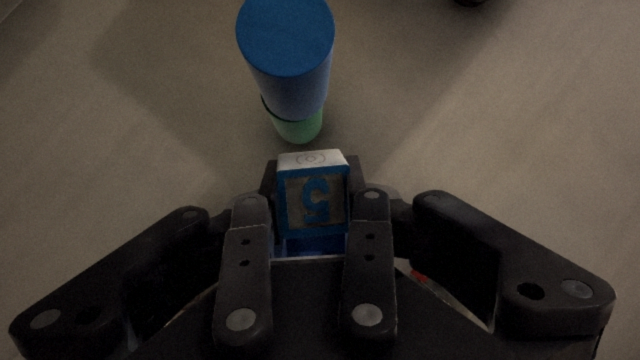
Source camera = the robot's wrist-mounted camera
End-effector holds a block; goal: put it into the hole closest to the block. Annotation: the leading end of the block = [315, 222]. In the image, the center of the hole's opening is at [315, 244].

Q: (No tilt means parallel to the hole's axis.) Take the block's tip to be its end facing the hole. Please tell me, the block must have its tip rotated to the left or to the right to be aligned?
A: To the left.
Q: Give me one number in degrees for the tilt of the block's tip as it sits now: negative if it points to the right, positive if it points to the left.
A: -3°
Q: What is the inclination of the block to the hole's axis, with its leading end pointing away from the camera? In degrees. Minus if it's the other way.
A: -13
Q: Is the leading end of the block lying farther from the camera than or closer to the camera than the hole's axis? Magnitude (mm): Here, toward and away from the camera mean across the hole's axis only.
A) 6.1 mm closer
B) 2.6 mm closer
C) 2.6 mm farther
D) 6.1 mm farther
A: B
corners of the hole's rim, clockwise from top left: [284, 225], [345, 223], [351, 266], [280, 268]
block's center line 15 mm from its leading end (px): [312, 190]
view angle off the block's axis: 67 degrees
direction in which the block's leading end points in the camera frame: [0.07, 0.95, 0.30]
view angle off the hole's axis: 51 degrees
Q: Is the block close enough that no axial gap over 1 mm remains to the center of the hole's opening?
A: no
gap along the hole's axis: 14.9 mm
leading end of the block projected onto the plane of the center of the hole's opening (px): [316, 247]
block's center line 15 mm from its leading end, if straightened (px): [314, 194]
